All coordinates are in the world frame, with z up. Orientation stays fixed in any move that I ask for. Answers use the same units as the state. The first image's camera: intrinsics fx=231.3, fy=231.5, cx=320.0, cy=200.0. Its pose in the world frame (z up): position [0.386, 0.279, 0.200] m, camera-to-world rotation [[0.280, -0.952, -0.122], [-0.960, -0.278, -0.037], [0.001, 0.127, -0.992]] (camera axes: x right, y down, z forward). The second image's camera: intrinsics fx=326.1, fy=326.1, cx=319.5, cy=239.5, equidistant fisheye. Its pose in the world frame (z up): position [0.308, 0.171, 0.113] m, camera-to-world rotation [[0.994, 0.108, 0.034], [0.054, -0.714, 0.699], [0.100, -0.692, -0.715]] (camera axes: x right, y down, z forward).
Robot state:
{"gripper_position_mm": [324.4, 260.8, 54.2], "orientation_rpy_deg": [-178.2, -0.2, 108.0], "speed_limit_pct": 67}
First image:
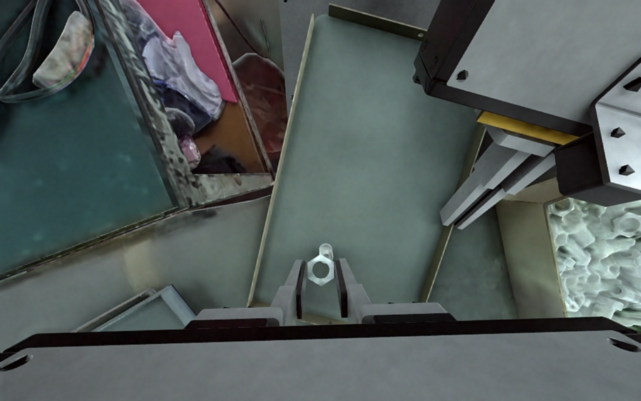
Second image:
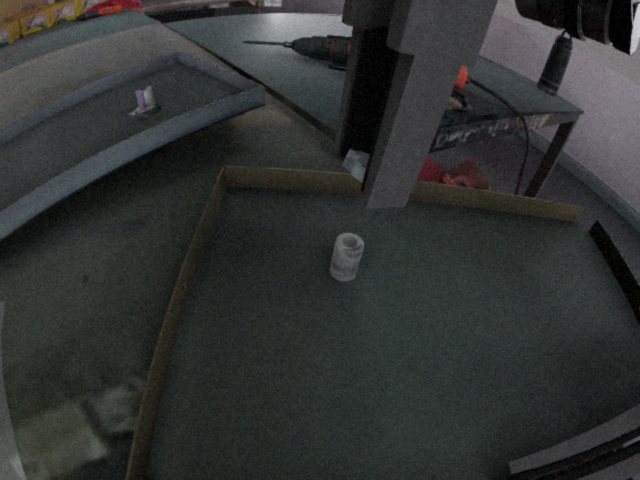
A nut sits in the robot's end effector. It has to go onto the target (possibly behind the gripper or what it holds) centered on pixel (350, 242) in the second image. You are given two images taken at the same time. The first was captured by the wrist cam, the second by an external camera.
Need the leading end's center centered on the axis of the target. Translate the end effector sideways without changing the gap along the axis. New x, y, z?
[323.5, 256.0, 54.2]

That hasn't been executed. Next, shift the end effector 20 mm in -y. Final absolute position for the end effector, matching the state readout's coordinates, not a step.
[324.4, 240.8, 54.2]
